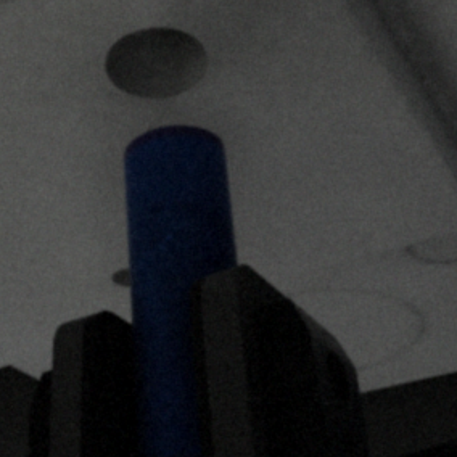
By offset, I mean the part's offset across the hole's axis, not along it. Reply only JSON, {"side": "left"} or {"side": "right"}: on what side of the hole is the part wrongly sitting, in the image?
{"side": "right"}
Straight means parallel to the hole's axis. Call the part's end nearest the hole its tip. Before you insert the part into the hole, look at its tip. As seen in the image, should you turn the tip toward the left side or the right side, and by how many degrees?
The right side, 2 degrees
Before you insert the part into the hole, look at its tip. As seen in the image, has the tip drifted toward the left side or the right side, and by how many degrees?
The left side, 2 degrees
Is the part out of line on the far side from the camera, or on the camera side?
On the far side from the camera, 2.7 mm.
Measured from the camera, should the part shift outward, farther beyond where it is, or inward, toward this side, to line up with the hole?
Inward
